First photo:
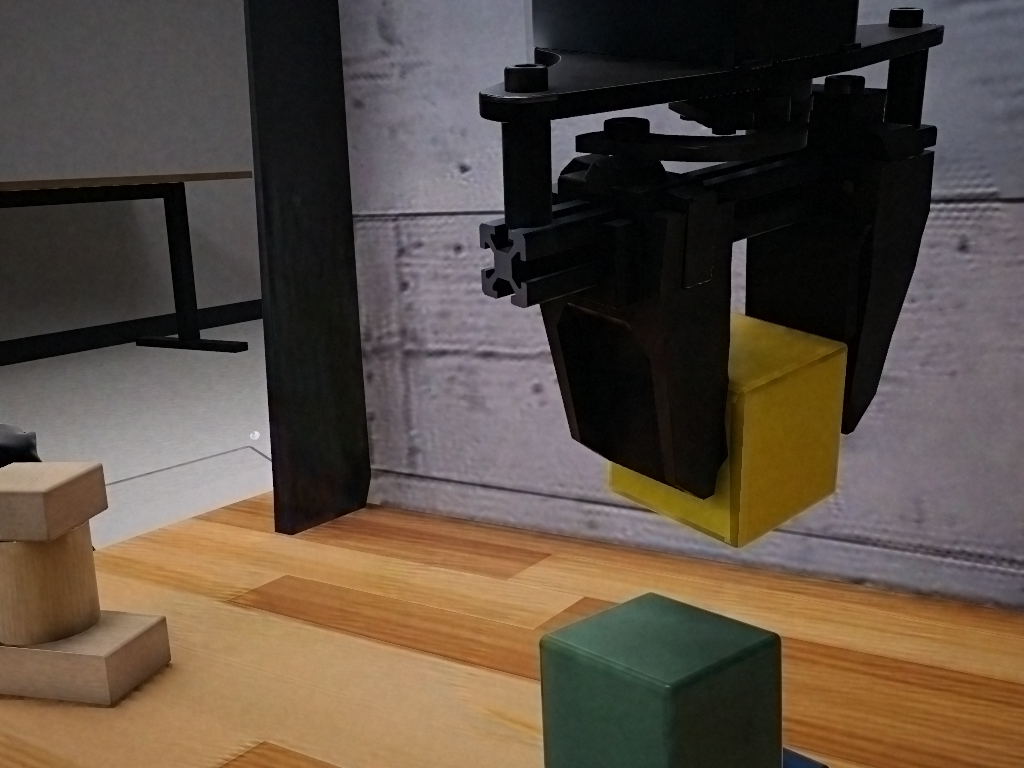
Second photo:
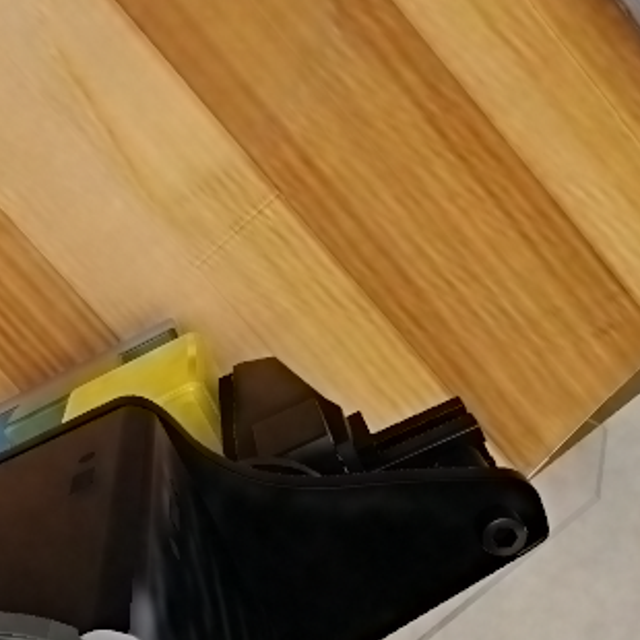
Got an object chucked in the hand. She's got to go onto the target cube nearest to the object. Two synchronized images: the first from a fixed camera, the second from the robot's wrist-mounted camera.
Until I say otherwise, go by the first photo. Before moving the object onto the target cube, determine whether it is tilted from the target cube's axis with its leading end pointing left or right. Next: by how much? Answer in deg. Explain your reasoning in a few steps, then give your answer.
Leading end at [720, 493]
10 mm back along its center line: [722, 443]
If it were straight, that would be at [719, 439]
The difference has a component of 2.5 px right
At about 5.72 px/mm, that's 2.5 / 5.72 = 0.4 mm
Its tail end leans asin(0.4 / 10) = 2° that way, so its leading end points left
Answer: left, 2°

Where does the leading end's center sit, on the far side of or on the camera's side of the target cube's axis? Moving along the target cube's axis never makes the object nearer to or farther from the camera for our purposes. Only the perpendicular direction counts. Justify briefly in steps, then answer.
The first photo: leading end at [720, 493], target cube at [658, 633]
The second photo: leading end at [166, 421], target cube at [89, 458]
Let g be the gap along the axis, d the offset away from the first photo's camera, and s the offset to the right in the first photo
s ≈ 11.3 mm
In the first photo it looks 24.6 mm out along the axis: 0.92 g + 0.39 d - 0.01 s = 24.6
In the second photo it looks -11.2 mm out along the axis: 0.25 g - 0.96 d + 0.11 s = -11.2
Solving: g = 19.2 mm, d = 18.0 mm
Answer: far side

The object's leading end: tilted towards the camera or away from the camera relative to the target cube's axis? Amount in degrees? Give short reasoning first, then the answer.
Leading end at [720, 493]
10 mm back along its center line: [722, 443]
If it were straight, that would be at [719, 439]
The difference has a component of 2.8 px towards the camera
At about 1.36 px/mm, that's 2.8 / 1.36 = 2.1 mm
Its tail end leans asin(2.1 / 10) = 12° that way, so its leading end points away from the camera
Answer: away, 12°
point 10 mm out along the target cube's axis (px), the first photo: [657, 577]
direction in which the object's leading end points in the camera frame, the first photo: [0.04, 0.92, 0.39]
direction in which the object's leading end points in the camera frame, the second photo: [-0.02, -0.31, 0.95]
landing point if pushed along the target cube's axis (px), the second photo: [165, 403]
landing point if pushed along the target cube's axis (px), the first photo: [722, 594]

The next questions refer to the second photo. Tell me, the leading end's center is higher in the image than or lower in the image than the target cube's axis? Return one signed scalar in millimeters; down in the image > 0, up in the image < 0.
-12.4
